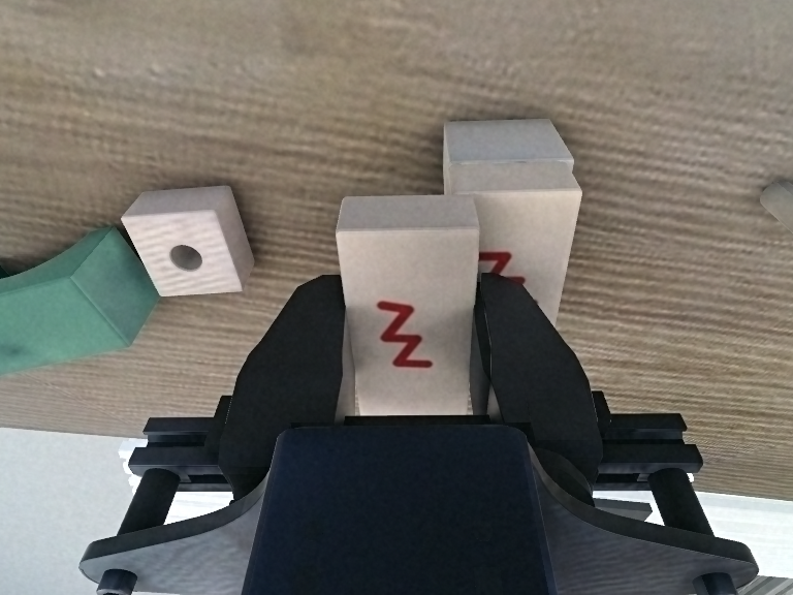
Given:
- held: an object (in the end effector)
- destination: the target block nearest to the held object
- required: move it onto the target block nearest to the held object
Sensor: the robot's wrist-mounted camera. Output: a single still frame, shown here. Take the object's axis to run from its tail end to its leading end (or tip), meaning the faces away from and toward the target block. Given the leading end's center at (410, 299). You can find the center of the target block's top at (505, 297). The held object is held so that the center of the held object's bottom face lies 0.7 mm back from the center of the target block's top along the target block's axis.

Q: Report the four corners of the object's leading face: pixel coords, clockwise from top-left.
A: (341, 195), (473, 191), (462, 378), (363, 380)

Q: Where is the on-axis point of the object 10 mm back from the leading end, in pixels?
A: (410, 325)

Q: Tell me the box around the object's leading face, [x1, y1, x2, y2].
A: [341, 191, 473, 380]

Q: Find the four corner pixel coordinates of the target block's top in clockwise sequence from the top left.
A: (451, 192), (586, 188), (546, 377), (445, 378)

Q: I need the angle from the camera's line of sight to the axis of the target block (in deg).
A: 40

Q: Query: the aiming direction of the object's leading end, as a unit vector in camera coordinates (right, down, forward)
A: [0.02, -0.62, 0.78]

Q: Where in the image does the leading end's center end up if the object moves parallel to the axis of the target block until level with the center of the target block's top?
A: (410, 297)

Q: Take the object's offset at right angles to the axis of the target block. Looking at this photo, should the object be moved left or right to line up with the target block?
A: It should be moved right.

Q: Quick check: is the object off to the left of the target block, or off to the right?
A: It's off to the left.

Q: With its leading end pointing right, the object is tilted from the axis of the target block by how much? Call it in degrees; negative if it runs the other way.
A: 0
